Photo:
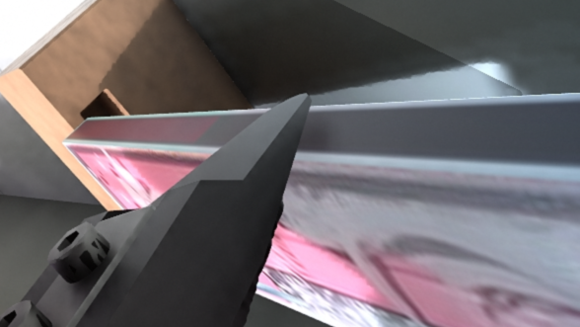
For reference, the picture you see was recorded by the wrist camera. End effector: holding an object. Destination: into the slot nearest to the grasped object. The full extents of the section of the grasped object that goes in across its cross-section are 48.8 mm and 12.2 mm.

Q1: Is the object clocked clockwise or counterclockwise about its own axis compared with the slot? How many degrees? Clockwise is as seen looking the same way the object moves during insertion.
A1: 0 degrees
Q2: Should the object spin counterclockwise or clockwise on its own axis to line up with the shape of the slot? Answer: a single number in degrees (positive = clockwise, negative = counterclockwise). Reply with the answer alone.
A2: 0
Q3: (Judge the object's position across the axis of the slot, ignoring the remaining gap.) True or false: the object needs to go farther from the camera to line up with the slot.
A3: True
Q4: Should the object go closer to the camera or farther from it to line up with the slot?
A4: Farther
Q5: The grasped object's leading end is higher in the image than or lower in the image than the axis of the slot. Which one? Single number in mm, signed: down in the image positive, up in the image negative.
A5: 9.5
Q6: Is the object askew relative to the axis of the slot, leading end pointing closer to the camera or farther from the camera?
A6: Farther
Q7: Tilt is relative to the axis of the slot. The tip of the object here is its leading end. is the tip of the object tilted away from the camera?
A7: yes
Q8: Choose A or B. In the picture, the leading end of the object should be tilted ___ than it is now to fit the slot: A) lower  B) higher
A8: A
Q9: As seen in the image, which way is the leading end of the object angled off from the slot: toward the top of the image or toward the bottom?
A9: top
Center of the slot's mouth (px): (141, 157)
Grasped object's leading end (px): (125, 187)
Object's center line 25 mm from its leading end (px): (156, 194)
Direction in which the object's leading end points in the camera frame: [-0.45, -0.05, 0.89]
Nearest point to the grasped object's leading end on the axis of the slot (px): (151, 157)
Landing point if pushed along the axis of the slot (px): (116, 186)
